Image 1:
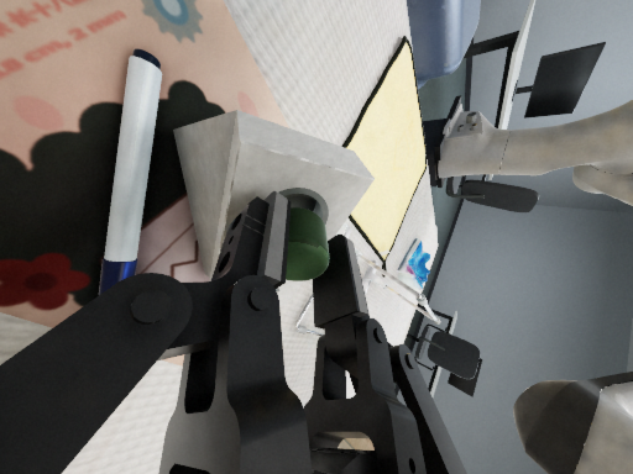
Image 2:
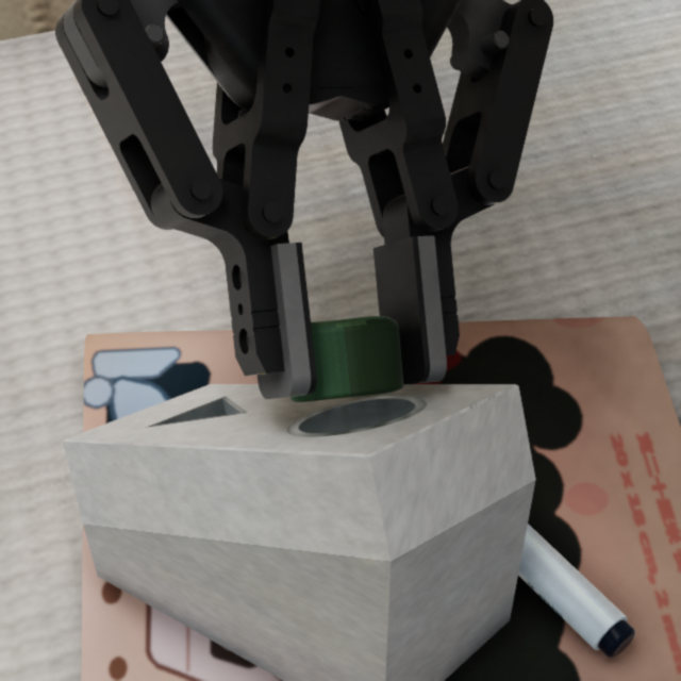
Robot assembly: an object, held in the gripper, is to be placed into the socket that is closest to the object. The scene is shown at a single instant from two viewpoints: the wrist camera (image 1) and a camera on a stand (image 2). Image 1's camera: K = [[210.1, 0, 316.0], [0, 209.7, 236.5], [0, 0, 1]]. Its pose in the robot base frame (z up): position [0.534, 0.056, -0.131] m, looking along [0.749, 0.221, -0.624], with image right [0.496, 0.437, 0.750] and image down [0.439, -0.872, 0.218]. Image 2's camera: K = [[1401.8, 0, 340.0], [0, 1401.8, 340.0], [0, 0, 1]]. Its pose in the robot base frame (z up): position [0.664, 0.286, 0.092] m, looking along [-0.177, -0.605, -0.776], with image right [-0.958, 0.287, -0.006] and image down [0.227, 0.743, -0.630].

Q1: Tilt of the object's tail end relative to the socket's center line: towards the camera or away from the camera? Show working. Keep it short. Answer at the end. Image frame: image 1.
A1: If it were straight, the object would be seen about 49° from end-on
It's seen about 47° from end-on
Its tail end leans 49 - 47 = 2° towards the camera, so its leading end points away from the camera
Answer: towards

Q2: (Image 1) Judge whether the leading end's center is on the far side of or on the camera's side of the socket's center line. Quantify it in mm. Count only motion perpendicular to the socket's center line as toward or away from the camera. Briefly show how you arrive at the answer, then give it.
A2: Image 1: leading end at (294, 230), socket at (292, 220)
Image 2: leading end at (348, 396), socket at (357, 415)
Let g be the gap along the axis, d the offset away from image 1's camera, and s the offset to the right in image 1
s ≈ -0.5 mm
In image 1 it looks 4.7 mm out along the axis: 0.72 g + 0.69 d = 4.7
In image 2 it looks -1.3 mm across the axis (right is positive): -0.97 d - 0.26 s = -1.3
Solving: g = 5.1 mm, d = 1.5 mm
Answer: 1.5 mm to the far side

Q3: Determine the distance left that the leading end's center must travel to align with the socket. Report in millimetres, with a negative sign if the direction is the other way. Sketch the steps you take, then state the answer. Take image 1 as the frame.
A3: Leading end at (294, 230), socket at (292, 220)
Gap along the axis ≈ 5.1 mm
Pushed straight in, it lands at (292, 222)
Its miss has a component of 1.1 px left
Scale that way ≈ 2.09 px/mm
Offset = 1.1 / 2.09 = 0.5 mm
Answer: -0.5

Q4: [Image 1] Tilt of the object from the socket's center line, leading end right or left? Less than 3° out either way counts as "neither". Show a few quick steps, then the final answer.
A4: Leading end at (294, 230)
20 mm back along its center line: (293, 266)
If it were straight, that would be at (303, 265)
The difference has a component of 10.2 px left
At about 2.46 px/mm, that's 10.2 / 2.46 = 4.1 mm
Its tail end leans asin(4.1 / 20) = 12° that way, so its leading end points right
Answer: right
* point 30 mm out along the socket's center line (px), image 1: (307, 273)
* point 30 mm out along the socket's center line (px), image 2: (334, 303)
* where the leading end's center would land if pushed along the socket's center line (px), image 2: (352, 415)
